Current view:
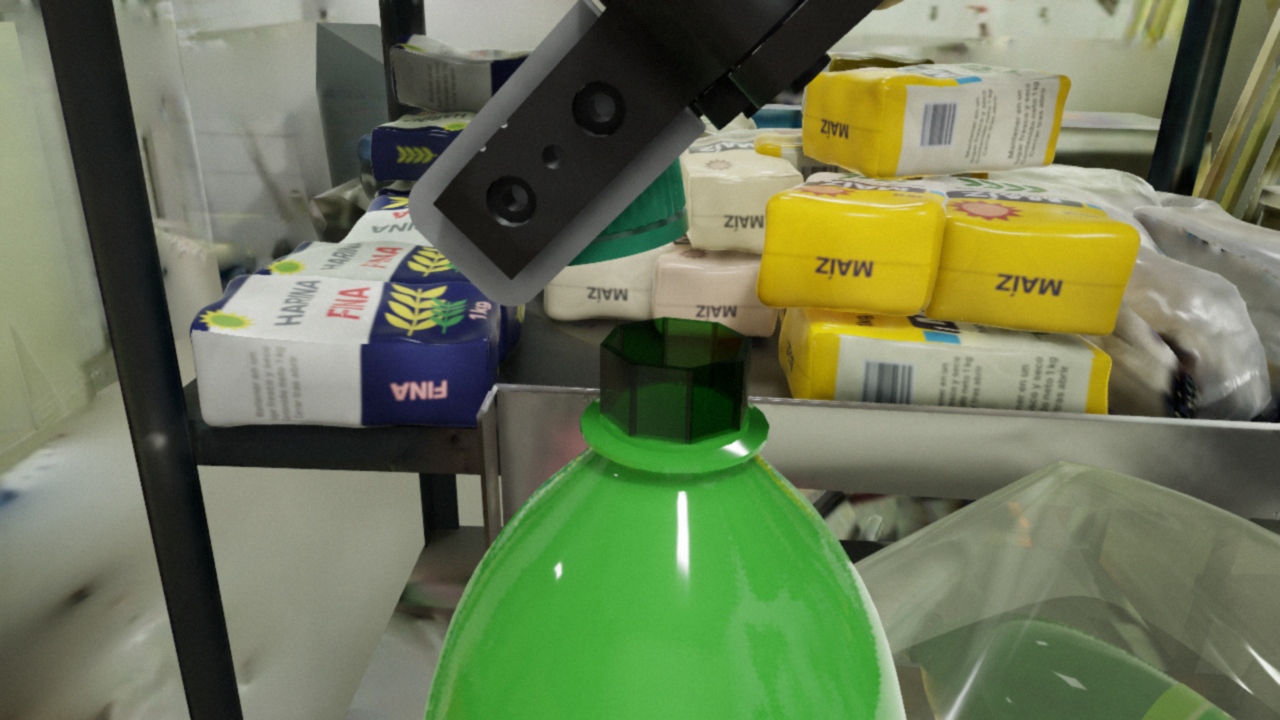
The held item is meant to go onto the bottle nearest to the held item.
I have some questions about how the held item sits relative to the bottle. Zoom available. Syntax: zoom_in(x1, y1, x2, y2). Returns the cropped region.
zoom_in(200, 0, 780, 580)
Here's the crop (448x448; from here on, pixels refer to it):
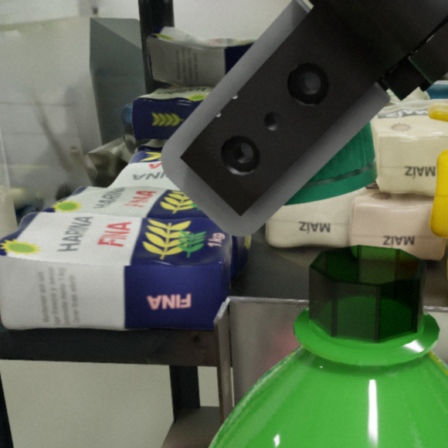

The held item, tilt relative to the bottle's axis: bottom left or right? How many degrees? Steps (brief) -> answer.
Bottom at (303, 185)
10 mm back along its center line: (295, 137)
If it were straight, that would be at (303, 137)
The difference has a component of 7.8 px left
At about 4.91 px/mm, that's 7.8 / 4.91 = 1.6 mm
Its top leans asin(1.6 / 10) = 9° that way, so its bottom points right
Answer: right, 9 degrees

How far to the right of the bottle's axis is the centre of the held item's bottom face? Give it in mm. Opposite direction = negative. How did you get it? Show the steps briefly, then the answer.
Bottom at (303, 185), bottle at (368, 263)
Gap along the axis ≈ 17.2 mm
Pushed straight on, it lands at (303, 262)
Its miss has a component of 65.2 px left
Scale that way ≈ 4.57 px/mm
Offset = 65.2 / 4.57 = 14.3 mm
Answer: -14.3
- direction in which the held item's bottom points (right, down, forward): [0.14, 0.93, 0.35]
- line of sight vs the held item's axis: 78 degrees
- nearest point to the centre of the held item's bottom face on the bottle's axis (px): (371, 187)
